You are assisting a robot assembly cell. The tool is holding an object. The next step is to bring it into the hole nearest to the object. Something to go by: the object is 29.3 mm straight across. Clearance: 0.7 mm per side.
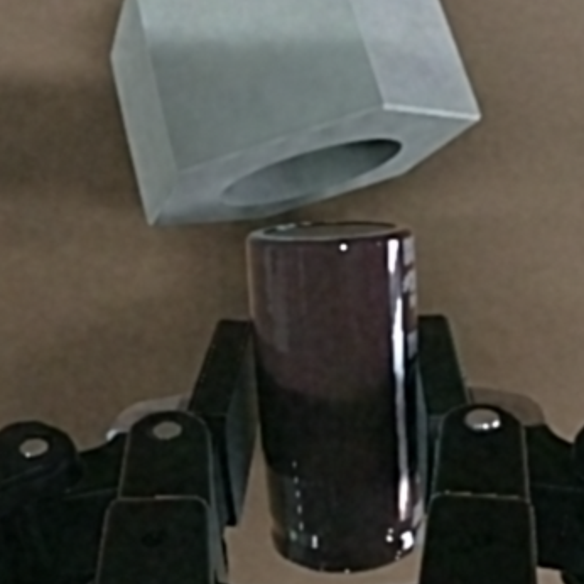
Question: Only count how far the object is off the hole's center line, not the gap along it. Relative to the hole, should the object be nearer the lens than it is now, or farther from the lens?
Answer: Nearer
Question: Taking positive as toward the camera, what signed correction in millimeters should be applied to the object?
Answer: +12.5 mm
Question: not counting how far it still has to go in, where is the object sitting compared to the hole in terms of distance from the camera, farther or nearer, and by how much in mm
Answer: farther, 12.5 mm
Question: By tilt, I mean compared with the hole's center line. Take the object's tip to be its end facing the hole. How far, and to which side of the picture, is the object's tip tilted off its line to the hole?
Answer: 14° to the right
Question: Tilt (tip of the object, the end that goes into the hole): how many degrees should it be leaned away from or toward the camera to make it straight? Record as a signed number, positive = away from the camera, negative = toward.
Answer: 14°
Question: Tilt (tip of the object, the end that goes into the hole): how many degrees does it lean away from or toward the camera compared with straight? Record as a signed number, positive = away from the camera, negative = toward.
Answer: -14°
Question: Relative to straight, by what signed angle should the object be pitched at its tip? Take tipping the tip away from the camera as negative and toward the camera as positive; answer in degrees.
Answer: -14°
